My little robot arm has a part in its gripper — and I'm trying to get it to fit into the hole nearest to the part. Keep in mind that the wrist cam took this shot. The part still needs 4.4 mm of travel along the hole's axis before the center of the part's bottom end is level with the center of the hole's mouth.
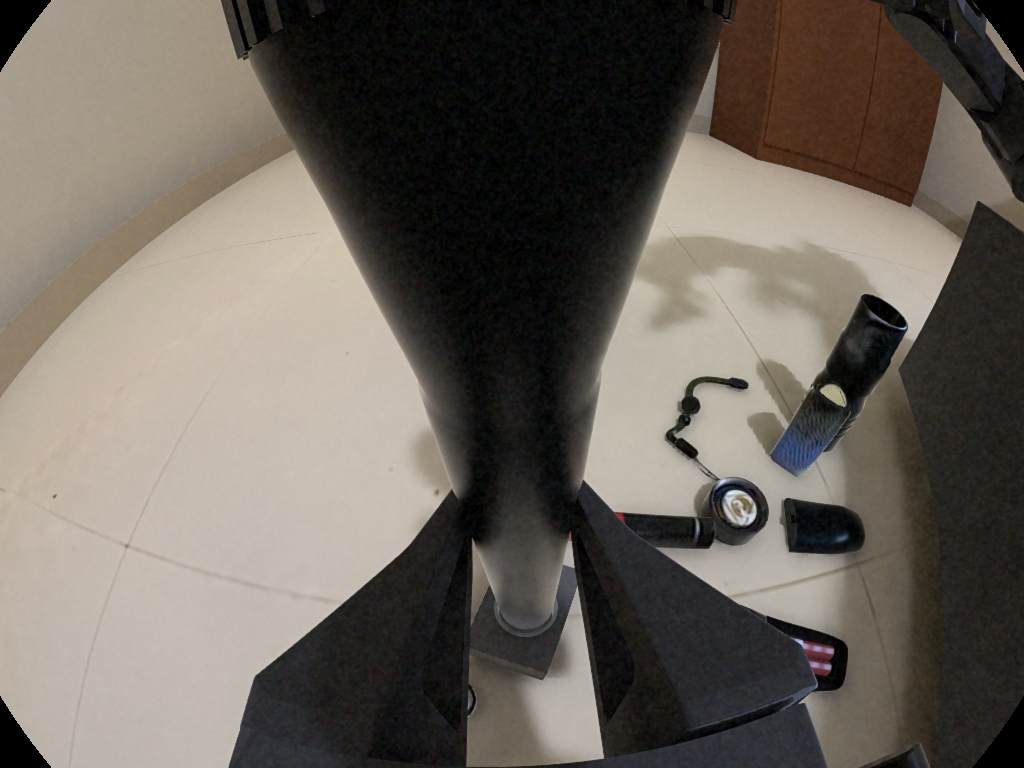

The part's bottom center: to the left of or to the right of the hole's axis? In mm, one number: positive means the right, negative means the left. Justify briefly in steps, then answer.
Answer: Bottom at (526,604), hole at (525,606)
Gap along the axis ≈ 4.4 mm
Pushed straight in, it lands at (526,606)
Its miss has a component of 0.4 px to the right
Scale that way ≈ 1.91 px/mm
Offset = 0.4 / 1.91 = 0.2 mm
=> 0.2
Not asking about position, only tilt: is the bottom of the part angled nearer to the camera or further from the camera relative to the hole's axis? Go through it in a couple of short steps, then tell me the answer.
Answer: Bottom at (526,604)
50 mm back along its center line: (524,579)
If it were straight, that would be at (528,572)
The difference has a component of 8.0 px nearer to the camera
At about 2.23 px/mm, that's 8.0 / 2.23 = 3.6 mm
Its top leans asin(3.6 / 50) = 4° that way, so its bottom points further from the camera
=> further
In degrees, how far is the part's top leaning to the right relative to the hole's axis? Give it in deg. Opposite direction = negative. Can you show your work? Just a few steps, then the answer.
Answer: Bottom at (526,604)
50 mm back along its center line: (524,579)
If it were straight, that would be at (528,572)
The difference has a component of 3.3 px to the left
At about 2.46 px/mm, that's 3.3 / 2.46 = 1.3 mm
Its top leans asin(1.3 / 50) = 1° that way, so its bottom points to the right
=> -1
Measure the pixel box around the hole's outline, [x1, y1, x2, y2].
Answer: [497, 581, 554, 633]
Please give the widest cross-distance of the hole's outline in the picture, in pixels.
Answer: 57
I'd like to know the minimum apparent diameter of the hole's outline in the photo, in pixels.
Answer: 52
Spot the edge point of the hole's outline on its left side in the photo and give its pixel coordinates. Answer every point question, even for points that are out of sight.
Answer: (497,605)
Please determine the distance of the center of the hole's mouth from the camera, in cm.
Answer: 22.7 cm
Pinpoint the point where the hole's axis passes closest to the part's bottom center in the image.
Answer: (526,604)
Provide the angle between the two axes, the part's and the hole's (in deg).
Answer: 4
